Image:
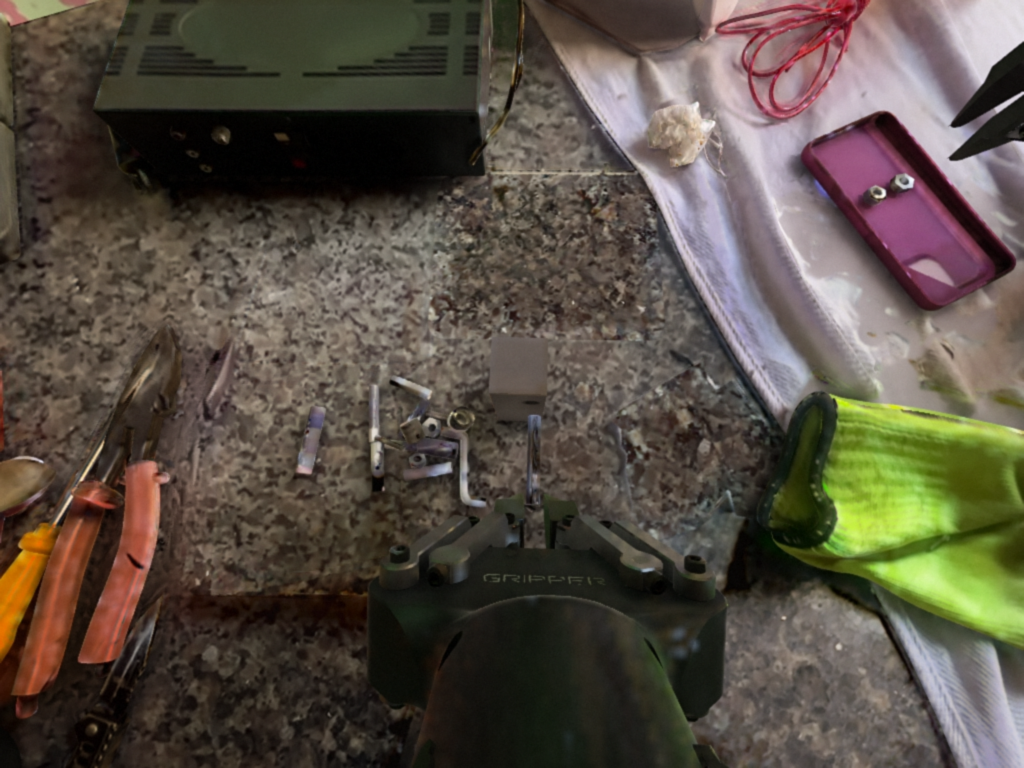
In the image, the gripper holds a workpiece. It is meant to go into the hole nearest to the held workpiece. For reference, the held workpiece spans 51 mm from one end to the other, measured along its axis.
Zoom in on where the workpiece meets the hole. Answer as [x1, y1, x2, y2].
[490, 380, 590, 480]
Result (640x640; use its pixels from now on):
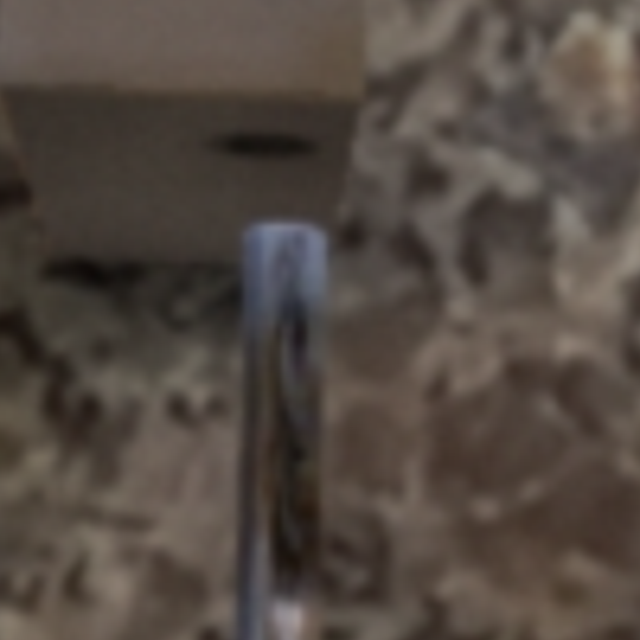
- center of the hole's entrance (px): (262, 146)
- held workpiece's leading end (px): (285, 230)
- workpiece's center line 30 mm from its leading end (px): (278, 586)
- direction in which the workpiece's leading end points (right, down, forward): [0.03, -0.97, 0.26]
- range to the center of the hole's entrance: 24.2 cm
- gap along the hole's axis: 7.9 mm
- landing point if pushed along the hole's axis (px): (287, 140)
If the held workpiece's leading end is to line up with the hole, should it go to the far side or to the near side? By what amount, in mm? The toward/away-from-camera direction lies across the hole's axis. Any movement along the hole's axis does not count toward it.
Can't tell exactly from this view: somewhere between 1.0 mm to the near side and 10.0 mm to the far side. I'd look again from closer, or from another side.
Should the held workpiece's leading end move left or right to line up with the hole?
left
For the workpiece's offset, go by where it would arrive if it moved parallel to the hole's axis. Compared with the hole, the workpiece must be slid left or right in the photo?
Left
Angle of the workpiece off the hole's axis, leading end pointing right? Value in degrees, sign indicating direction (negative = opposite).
0
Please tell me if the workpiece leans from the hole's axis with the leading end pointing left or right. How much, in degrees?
0 degrees
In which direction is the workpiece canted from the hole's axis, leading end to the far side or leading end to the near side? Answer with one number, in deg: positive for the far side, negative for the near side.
0
